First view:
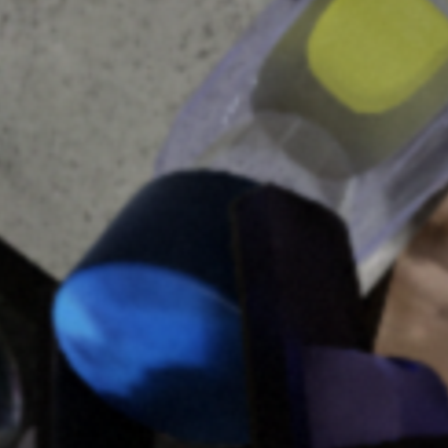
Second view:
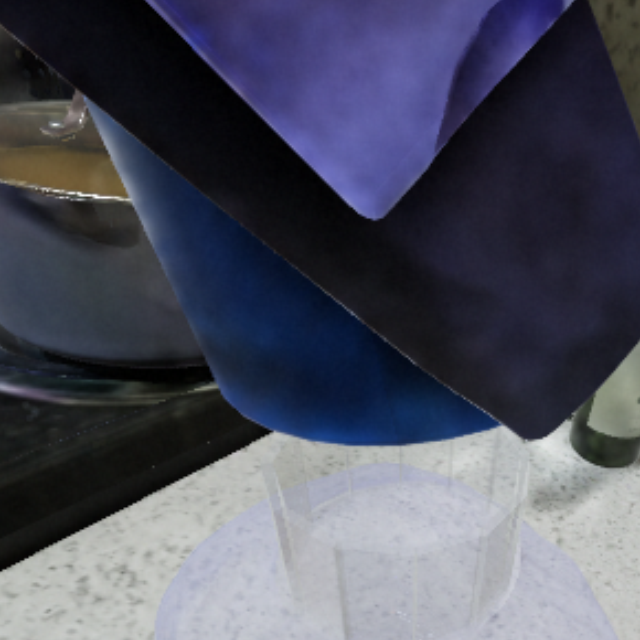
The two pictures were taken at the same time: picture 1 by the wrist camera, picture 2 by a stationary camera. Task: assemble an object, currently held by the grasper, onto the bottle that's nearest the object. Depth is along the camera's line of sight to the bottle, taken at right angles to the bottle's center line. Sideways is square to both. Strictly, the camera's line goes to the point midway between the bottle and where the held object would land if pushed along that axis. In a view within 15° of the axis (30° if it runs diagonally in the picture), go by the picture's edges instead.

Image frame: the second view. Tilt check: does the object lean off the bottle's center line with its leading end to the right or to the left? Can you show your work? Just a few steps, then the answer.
Leading end at (422, 348)
10 mm back along its center line: (406, 264)
If it were straight, that would be at (423, 266)
The difference has a component of 17.2 px to the left
At about 9.77 px/mm, that's 17.2 / 9.77 = 1.8 mm
Its rear end leans asin(1.8 / 10) = 10° that way, so its leading end points to the right
=> right
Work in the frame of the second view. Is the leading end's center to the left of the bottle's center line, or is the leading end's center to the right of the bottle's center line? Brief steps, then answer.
Leading end at (422, 348), bottle at (407, 458)
Gap along the axis ≈ 19.0 mm
Pushed straight on, it lands at (419, 466)
Its miss has a component of 11.6 px to the right
Scale that way ≈ 7.36 px/mm
Offset = 11.6 / 7.36 = 1.6 mm
=> right
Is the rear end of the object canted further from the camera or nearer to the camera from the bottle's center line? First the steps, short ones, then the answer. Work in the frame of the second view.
Leading end at (422, 348)
10 mm back along its center line: (406, 264)
If it were straight, that would be at (423, 266)
The difference has a component of 1.9 px further from the camera
At about 3.54 px/mm, that's 1.9 / 3.54 = 0.5 mm
Its rear end leans asin(0.5 / 10) = 3° that way, so its leading end points nearer to the camera
=> further
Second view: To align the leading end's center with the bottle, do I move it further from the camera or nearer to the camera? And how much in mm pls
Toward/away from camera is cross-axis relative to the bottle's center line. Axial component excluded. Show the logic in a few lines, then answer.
The second view: leading end at (422, 348), bottle at (407, 458)
The first view: leading end at (227, 262), bottle at (250, 226)
Let g be the gap along the axis, d the offset away from the second view's camera, and s the offset to the right in the second view
s ≈ 1.6 mm
In the second view it looks 13.3 mm out along the axis: 0.76 g + 0.65 d - 0.01 s = 13.3
In the first view it looks 0.3 mm across the axis (right is positive): -0.75 d - 0.66 s = 0.3
Solving: g = 19.1 mm, d = -1.8 mm
=> further, 1.8 mm
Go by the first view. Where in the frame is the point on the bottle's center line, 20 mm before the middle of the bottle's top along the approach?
(218, 273)
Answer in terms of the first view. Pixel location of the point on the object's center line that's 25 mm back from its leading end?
(172, 361)
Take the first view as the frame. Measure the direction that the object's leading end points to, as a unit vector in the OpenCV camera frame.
[0.35, -0.49, 0.80]
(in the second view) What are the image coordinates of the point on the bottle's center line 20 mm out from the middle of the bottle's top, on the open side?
(408, 332)
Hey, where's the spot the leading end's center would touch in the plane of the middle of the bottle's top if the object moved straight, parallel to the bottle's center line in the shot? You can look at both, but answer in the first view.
(257, 219)
